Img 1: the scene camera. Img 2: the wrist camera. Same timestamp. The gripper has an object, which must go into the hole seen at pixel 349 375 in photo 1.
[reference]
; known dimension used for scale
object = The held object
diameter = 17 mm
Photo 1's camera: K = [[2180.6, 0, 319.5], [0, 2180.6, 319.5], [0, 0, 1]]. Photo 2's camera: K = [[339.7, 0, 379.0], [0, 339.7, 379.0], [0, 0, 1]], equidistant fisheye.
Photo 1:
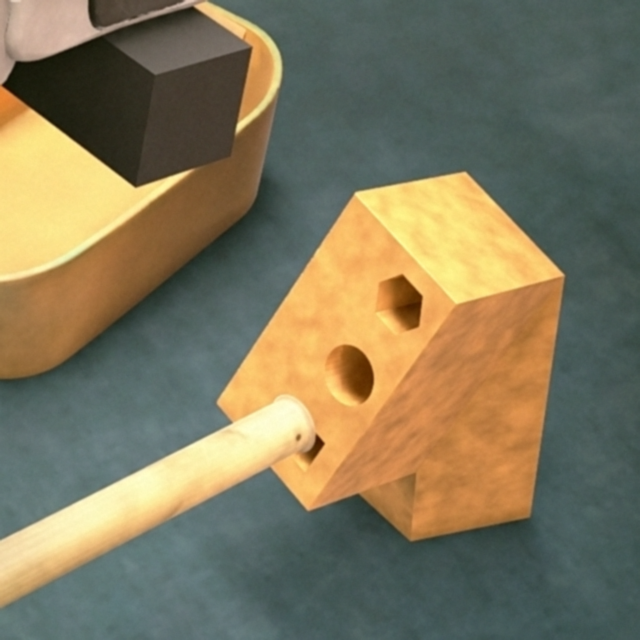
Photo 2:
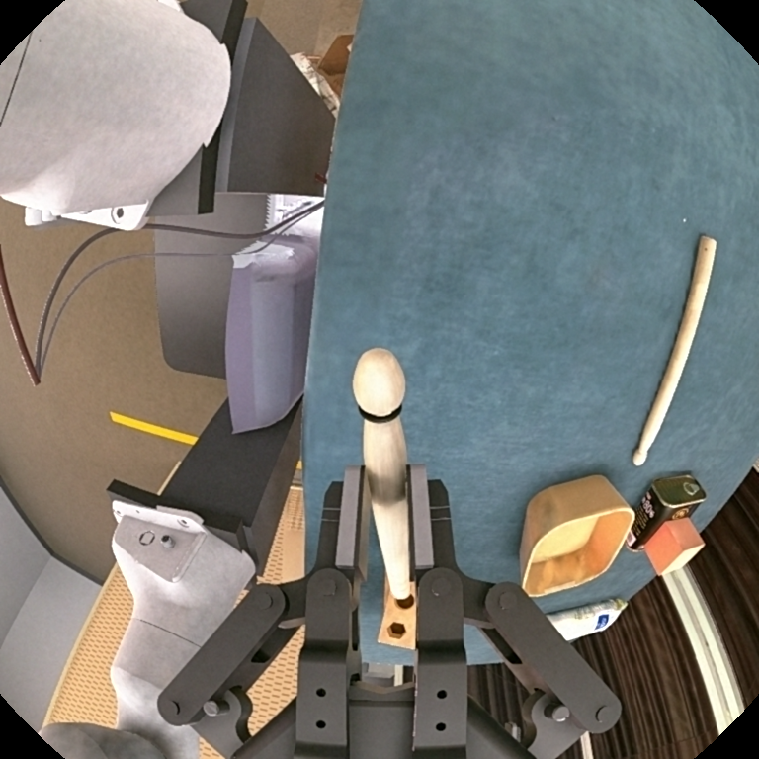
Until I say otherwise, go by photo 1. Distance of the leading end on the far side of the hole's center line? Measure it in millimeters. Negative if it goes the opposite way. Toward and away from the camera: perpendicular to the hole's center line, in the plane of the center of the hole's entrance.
6.2
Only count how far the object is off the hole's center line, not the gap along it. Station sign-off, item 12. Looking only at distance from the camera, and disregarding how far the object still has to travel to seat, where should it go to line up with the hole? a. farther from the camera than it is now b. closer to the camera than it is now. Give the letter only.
b
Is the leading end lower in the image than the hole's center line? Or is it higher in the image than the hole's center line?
Lower
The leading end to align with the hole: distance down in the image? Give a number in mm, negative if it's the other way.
-8.5
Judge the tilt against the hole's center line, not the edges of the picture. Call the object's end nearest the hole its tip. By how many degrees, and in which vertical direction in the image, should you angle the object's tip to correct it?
8° down
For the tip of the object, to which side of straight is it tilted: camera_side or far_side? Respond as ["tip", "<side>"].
["tip", "camera_side"]
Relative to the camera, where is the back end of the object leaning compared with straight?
Away from the camera
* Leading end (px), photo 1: (293, 423)
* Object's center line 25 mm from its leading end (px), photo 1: (228, 457)
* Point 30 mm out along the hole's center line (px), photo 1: (281, 394)
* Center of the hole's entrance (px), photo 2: (404, 600)
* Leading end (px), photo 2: (400, 589)
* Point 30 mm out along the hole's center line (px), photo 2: (402, 601)
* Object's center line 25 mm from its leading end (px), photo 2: (400, 581)
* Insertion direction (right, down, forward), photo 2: [0.11, 0.59, 0.80]
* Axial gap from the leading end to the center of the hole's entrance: 21.6 mm
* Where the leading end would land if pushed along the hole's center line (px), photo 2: (402, 589)
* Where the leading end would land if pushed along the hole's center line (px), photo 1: (341, 408)
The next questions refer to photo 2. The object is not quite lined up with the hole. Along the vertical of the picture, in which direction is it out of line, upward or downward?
Upward
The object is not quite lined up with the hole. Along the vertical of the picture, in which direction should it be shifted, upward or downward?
Downward
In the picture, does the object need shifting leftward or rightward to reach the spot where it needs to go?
It needs shifting rightward.
